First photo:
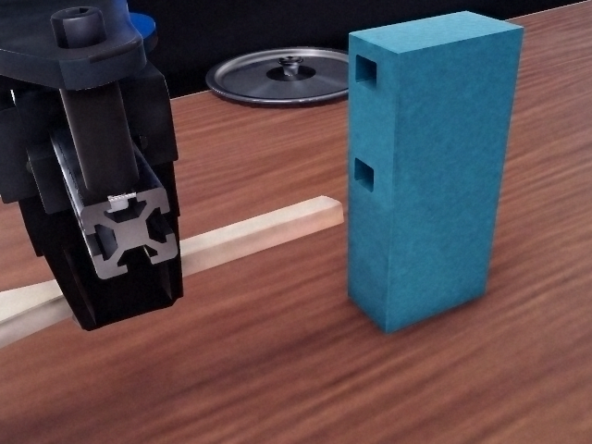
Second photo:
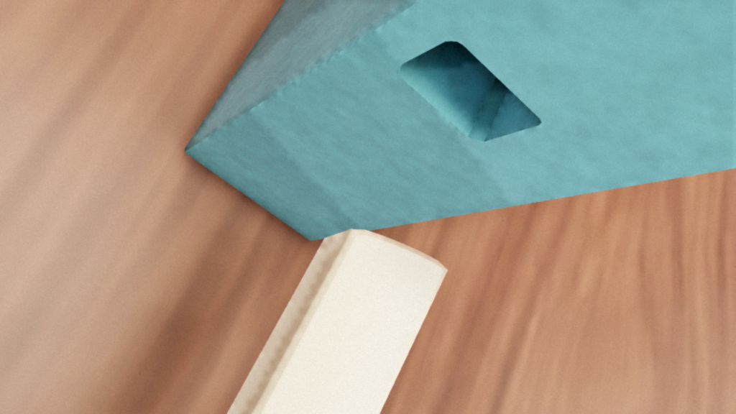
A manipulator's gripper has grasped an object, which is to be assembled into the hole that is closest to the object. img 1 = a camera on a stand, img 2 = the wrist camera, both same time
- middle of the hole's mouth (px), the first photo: (363, 175)
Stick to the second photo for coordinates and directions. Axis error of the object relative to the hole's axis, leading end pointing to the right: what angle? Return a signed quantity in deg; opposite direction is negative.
0
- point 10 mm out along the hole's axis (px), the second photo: (408, 215)
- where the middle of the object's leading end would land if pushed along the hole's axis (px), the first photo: (369, 197)
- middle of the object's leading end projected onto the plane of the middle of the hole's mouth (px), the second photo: (443, 135)
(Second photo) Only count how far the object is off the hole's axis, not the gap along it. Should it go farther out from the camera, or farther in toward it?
Farther in toward the camera, 6.0 mm.
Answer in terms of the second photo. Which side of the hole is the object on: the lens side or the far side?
the far side
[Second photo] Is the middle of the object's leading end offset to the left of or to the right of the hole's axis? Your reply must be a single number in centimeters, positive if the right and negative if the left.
-0.02
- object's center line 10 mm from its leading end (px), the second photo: (328, 371)
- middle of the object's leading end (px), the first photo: (336, 208)
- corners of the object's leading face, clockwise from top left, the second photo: (334, 221), (366, 208), (452, 266), (412, 273)
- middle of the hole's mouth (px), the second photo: (466, 95)
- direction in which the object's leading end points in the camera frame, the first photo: [0.88, -0.28, 0.37]
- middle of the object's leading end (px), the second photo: (391, 243)
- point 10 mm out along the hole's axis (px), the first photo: (330, 184)
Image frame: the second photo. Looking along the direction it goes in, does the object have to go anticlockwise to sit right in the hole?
No
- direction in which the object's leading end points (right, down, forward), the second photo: [0.43, -0.82, 0.37]
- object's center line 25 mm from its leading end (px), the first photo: (244, 237)
